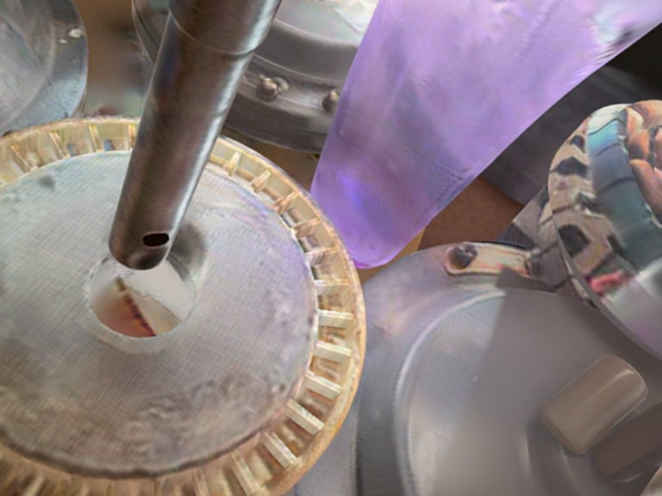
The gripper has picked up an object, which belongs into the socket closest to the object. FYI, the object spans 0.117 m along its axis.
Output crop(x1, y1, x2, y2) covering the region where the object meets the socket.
crop(0, 110, 380, 490)
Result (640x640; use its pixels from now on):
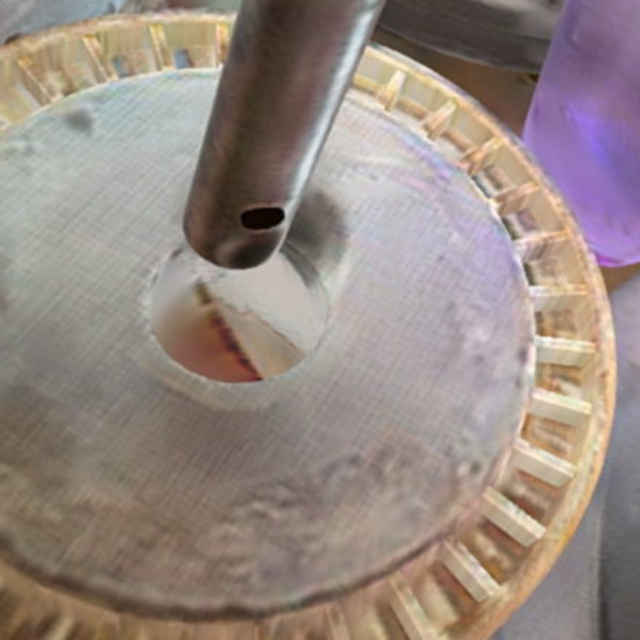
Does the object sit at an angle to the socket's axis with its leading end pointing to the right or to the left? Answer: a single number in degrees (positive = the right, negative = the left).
-7
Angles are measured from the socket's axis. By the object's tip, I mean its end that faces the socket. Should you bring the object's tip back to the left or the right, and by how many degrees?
The right, 7°
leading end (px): (233, 227)
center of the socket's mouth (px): (240, 303)
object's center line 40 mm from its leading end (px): (297, 44)
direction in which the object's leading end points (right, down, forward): [-0.41, 0.51, 0.76]
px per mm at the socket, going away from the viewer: 5.6
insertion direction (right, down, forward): [-0.30, 0.53, 0.79]
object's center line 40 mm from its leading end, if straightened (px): (251, 33)
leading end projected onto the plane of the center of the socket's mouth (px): (227, 302)
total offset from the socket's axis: 2.0 mm
